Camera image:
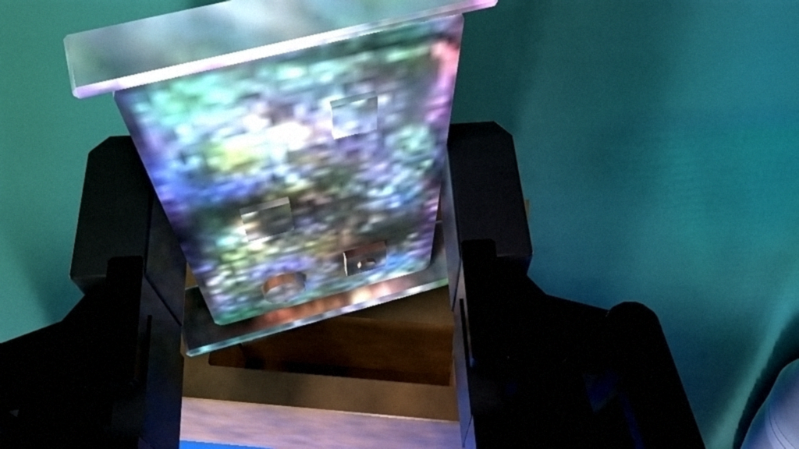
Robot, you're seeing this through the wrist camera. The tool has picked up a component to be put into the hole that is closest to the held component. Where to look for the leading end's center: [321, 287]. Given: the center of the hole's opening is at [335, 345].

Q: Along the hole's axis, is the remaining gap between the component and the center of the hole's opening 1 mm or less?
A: No
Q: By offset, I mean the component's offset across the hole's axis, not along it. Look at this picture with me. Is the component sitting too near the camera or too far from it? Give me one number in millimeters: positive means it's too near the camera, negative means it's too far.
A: -1.6 mm
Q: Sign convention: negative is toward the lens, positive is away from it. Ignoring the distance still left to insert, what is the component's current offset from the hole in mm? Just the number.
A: 1.6
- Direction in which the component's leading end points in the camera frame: [-0.03, 0.47, 0.88]
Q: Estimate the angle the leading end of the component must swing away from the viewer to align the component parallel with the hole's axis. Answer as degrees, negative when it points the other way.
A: 1
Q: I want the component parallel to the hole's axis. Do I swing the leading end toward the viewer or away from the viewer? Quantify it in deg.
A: 1° away
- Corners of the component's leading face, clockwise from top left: [174, 295], [443, 223], [465, 280], [188, 358]
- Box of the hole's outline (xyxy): [207, 305, 460, 386]
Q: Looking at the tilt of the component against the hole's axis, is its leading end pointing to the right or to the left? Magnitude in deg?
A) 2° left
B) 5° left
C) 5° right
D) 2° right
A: A
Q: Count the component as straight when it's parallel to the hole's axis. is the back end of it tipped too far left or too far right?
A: right
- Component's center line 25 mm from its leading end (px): [311, 212]
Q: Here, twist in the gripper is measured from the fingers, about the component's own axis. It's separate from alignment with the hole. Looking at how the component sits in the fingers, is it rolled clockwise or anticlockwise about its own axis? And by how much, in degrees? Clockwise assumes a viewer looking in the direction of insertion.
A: 14° anticlockwise
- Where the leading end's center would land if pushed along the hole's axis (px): [332, 337]
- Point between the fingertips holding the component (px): [310, 164]
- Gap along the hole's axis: 24.6 mm
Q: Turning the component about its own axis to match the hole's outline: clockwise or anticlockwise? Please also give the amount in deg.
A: 23° clockwise
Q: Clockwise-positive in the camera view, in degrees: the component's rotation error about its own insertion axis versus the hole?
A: -23°
